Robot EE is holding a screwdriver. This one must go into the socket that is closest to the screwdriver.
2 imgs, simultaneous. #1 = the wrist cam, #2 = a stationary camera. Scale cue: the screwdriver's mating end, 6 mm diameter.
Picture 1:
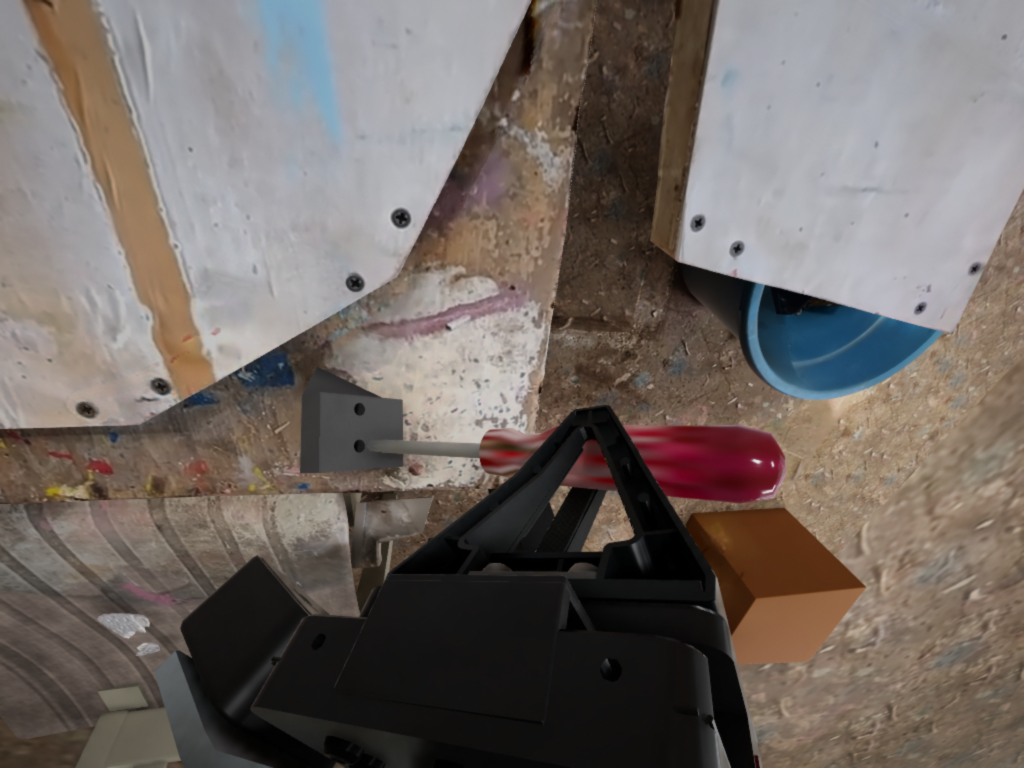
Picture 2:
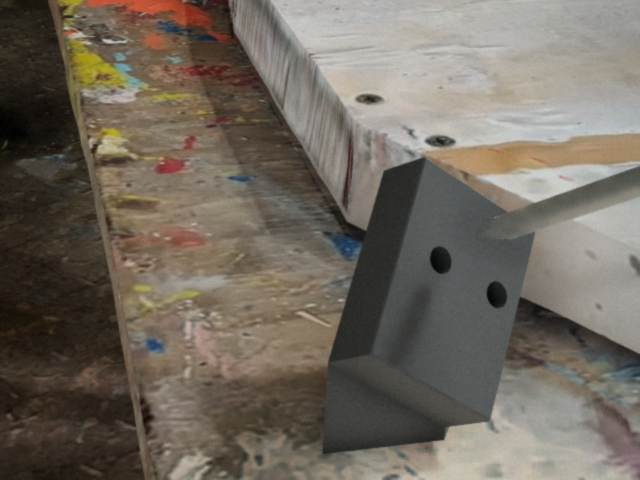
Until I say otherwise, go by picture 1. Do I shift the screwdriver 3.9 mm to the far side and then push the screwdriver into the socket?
No. Tilt the screwdriver's back end 4° toward the top of the picture, pivoting on its leading end. Then make that move, and guide it straight in.
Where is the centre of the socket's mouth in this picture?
[359, 446]
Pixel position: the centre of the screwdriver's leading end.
[368, 445]
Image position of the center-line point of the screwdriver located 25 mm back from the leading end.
[404, 447]
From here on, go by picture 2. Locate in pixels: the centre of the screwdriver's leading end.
[478, 236]
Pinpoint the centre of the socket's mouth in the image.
[440, 260]
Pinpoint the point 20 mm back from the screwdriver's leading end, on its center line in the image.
[535, 217]
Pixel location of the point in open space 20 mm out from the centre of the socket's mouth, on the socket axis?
[500, 244]
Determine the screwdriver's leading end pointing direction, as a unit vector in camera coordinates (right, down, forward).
[-0.54, 0.21, 0.82]
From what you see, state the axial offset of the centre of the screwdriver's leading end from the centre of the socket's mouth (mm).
11.6
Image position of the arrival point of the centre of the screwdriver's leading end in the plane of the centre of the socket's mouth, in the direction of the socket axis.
[444, 245]
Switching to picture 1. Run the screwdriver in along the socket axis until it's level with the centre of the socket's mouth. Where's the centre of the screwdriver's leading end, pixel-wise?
[352, 446]
